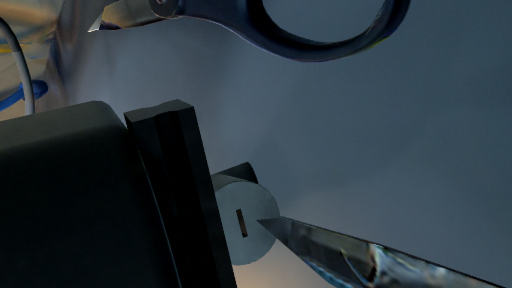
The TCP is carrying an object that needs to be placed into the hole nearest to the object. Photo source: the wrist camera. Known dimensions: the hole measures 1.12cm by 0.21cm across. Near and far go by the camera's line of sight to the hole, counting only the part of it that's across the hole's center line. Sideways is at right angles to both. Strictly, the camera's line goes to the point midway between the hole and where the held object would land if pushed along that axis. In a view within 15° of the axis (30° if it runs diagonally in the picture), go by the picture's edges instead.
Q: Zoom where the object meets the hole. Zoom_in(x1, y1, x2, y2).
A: zoom_in(230, 140, 350, 260)
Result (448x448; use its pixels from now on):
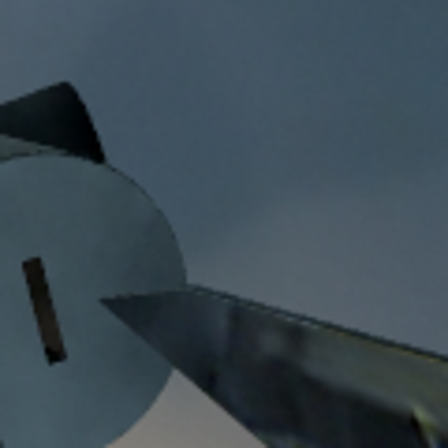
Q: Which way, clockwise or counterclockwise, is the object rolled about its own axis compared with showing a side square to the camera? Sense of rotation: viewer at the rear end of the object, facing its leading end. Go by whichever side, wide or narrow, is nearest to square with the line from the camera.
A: counterclockwise
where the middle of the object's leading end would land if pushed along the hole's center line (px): (84, 290)
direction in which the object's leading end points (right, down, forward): [-0.50, -0.10, 0.86]
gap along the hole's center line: 5 mm
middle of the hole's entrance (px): (44, 310)
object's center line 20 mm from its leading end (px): (210, 343)
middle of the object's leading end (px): (102, 297)
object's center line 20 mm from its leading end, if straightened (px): (182, 330)
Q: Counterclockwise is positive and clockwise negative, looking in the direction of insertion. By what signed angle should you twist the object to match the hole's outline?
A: +14°
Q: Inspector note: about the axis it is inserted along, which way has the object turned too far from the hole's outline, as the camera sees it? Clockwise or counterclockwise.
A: clockwise
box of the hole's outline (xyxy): [21, 255, 67, 366]
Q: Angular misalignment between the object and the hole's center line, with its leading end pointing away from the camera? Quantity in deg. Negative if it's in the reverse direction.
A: -9
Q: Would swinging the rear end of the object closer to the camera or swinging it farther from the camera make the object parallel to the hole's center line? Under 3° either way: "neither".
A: closer
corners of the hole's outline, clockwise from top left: (21, 262), (40, 255), (67, 359), (48, 366)
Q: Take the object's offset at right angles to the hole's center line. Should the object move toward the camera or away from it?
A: toward
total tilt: 9°
